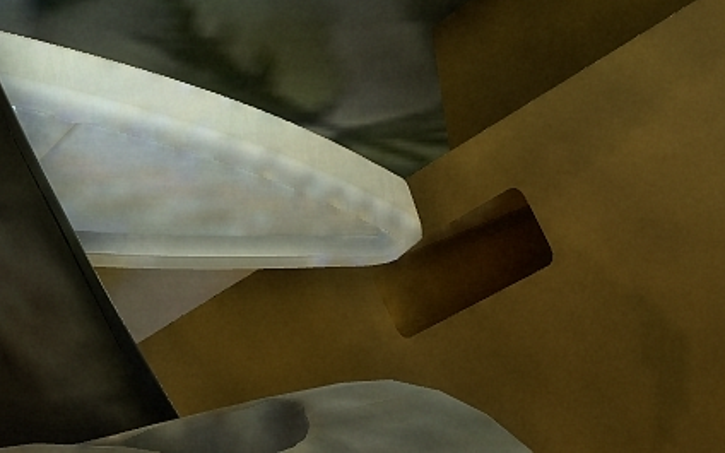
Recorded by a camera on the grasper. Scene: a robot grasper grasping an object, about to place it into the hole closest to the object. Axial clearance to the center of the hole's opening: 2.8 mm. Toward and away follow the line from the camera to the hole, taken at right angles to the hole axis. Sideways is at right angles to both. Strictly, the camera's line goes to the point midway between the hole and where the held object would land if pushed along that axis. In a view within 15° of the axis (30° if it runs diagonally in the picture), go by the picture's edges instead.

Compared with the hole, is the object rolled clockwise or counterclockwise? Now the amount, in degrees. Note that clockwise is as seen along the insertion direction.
Counterclockwise, 10°
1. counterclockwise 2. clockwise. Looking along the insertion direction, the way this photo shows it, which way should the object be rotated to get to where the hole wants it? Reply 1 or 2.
2
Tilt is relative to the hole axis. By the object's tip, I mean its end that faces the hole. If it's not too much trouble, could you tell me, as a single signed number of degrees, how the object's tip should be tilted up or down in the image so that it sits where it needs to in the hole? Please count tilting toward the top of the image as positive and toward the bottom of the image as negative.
+22°
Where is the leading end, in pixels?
[404, 224]
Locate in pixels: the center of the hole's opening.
[458, 265]
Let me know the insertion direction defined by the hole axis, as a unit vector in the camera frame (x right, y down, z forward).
[0.76, -0.17, 0.62]
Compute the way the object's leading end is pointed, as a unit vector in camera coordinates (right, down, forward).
[0.81, 0.21, 0.55]
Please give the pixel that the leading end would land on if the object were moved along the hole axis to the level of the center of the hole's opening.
[446, 208]
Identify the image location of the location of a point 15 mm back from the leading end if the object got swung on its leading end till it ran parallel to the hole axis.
[156, 319]
